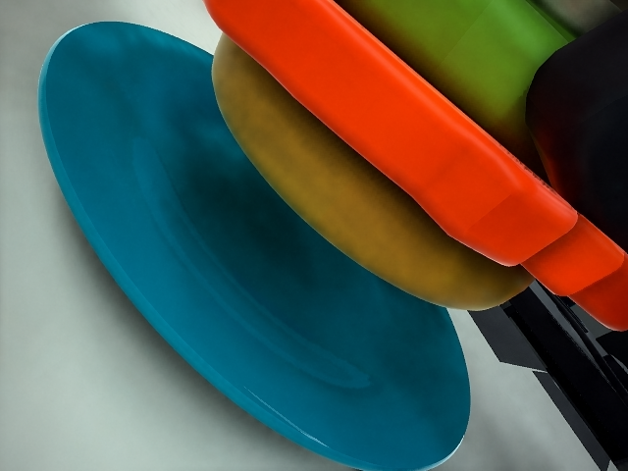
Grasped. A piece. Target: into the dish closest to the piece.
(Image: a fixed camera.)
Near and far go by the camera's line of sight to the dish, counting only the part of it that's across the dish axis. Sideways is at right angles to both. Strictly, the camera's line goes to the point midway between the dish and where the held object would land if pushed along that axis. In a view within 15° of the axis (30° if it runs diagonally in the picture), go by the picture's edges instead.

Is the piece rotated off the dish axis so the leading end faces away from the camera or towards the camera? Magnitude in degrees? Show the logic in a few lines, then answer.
If it were straight, the piece would be seen about 79° from end-on
It's seen about 72° from end-on
Its tail end leans 79 - 72 = 7° towards the camera, so its leading end points away from the camera
So: 7° away

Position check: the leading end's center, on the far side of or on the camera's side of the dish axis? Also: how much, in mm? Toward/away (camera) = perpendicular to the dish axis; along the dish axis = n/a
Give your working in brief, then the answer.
Leading end at (362,174), dish at (321,204)
Gap along the axis ≈ 12.4 mm
Pushed straight in, it lands at (317,215)
Its miss has a component of 10.5 px towards the camera
Scale that way ≈ 1.65 px/mm
Offset = 10.5 / 1.65 = 6.4 mm
So: 6.4 mm to the camera's side

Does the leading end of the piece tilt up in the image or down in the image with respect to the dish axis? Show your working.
Leading end at (362,174)
30 mm back along its center line: (503,18)
If it were straight, that would be at (512,39)
The difference has a component of 21.3 px up in the image
At about 6.91 px/mm, that's 21.3 / 6.91 = 3.1 mm
Its tail end leans asin(3.1 / 30) = 6° that way, so its leading end points down in the image
So: down

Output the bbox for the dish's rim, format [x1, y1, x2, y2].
[89, 41, 457, 427]

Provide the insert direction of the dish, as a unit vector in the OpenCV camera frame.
[-0.69, 0.60, 0.41]

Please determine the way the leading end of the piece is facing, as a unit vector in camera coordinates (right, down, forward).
[-0.58, 0.63, 0.52]
